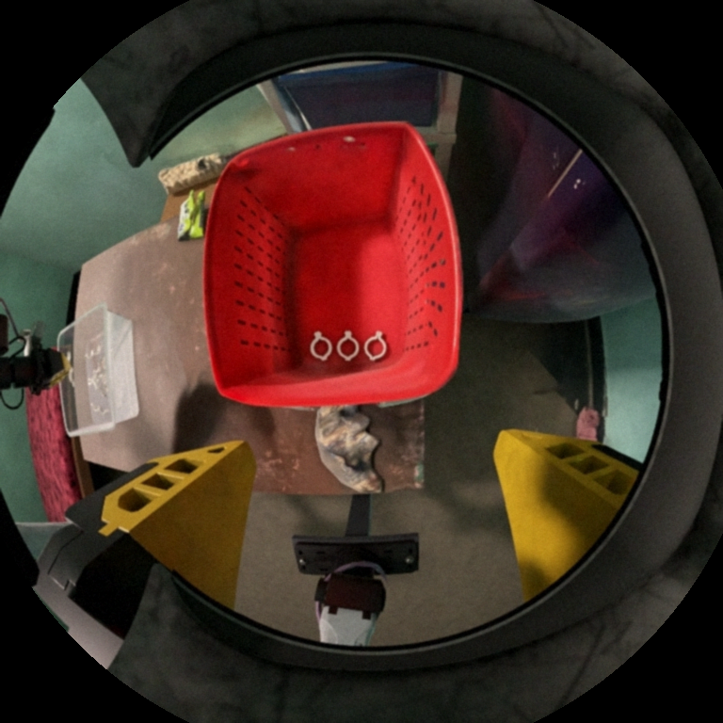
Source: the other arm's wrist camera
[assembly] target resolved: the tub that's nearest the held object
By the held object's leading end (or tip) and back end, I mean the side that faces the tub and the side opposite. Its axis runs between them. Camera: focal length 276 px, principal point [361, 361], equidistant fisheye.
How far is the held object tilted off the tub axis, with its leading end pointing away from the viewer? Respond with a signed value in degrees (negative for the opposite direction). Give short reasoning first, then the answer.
If it were straight, the held object would be seen about 63° from end-on
It's seen about 66° from end-on
Its back end leans 66 - 63 = 3° away from the viewer, so its leading end points toward the viewer
So: -3

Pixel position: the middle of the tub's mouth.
[79, 374]

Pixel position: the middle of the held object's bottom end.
[72, 370]

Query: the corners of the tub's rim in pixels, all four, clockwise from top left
[58, 336], [103, 303], [115, 424], [68, 433]

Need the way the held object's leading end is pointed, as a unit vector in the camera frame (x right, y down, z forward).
[0.10, -0.02, 0.99]

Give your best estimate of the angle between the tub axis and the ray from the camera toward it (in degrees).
62

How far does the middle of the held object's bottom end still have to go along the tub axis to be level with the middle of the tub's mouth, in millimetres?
Hard to tell at this size: about 0 to 23 mm. A closer look would help.

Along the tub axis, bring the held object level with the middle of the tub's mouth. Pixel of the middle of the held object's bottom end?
[72, 370]
